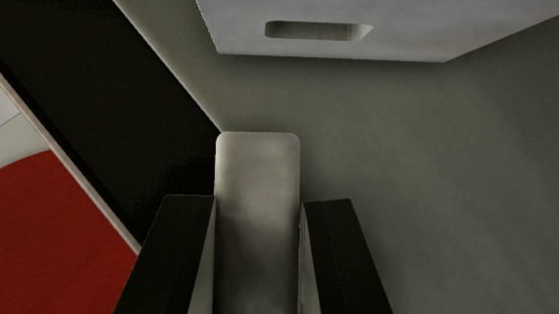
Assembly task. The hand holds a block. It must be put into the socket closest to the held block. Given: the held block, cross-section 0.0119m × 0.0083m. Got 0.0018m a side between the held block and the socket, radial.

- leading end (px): (258, 134)
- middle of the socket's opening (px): (316, 31)
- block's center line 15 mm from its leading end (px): (255, 238)
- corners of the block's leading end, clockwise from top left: (215, 130), (300, 132), (296, 137), (220, 135)
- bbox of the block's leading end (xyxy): [215, 130, 300, 137]
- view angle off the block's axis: 84 degrees
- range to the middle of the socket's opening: 7.7 cm
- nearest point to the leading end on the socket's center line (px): (313, 135)
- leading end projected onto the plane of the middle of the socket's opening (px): (262, 29)
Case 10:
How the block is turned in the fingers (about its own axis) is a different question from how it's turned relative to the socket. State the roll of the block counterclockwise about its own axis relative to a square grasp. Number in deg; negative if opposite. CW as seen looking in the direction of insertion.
1
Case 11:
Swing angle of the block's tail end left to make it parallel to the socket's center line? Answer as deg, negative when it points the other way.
1
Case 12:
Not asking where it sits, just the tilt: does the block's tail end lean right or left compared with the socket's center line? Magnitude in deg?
1 degree right
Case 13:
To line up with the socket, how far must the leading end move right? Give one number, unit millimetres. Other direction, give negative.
8.2
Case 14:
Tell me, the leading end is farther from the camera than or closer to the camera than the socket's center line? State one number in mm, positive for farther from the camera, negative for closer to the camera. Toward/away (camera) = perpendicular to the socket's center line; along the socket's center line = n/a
-0.4
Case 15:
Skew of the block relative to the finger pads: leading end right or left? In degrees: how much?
0 degrees
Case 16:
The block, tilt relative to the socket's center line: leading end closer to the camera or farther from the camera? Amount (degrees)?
5 degrees farther
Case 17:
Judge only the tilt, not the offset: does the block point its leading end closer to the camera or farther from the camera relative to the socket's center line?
farther
